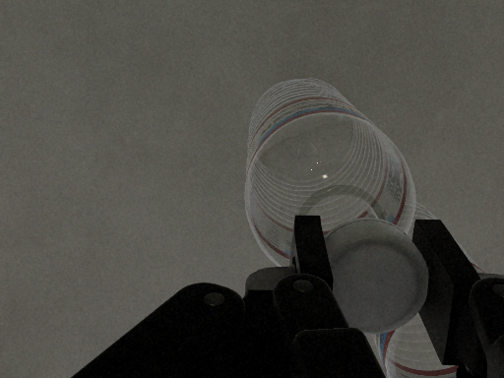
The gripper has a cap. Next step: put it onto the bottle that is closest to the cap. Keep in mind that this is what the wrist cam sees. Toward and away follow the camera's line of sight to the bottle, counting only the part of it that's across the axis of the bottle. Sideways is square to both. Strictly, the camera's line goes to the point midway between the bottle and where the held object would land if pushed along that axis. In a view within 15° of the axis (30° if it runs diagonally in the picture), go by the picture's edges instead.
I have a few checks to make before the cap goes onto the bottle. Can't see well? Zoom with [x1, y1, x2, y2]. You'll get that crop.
[210, 120, 460, 370]
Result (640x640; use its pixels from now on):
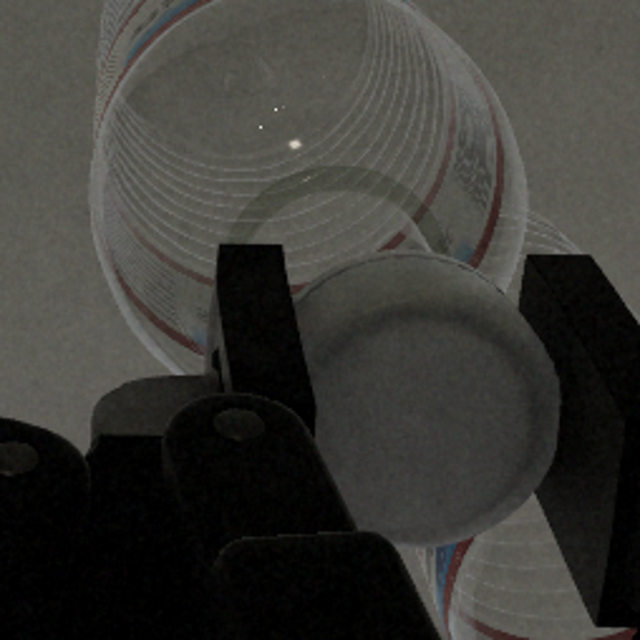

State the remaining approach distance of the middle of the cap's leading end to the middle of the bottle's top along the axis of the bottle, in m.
0.0308 m

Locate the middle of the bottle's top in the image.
(335, 281)

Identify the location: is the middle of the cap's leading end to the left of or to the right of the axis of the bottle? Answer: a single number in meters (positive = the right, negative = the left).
0.0024

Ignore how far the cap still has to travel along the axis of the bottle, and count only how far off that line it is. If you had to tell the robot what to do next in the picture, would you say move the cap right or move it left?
I'd say move it left.

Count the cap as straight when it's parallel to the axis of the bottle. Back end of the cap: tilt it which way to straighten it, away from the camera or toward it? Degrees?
Away from the camera, 4.4°

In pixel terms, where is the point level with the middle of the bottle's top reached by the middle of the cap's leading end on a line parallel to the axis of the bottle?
(354, 275)

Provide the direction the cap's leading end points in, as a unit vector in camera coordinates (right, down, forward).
[0.01, -0.20, 0.98]

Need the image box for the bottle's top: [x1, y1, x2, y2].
[219, 169, 453, 389]

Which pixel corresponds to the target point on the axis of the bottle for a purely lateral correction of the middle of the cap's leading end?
(375, 381)

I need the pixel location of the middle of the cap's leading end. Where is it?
(397, 375)

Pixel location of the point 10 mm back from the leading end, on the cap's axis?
(414, 408)
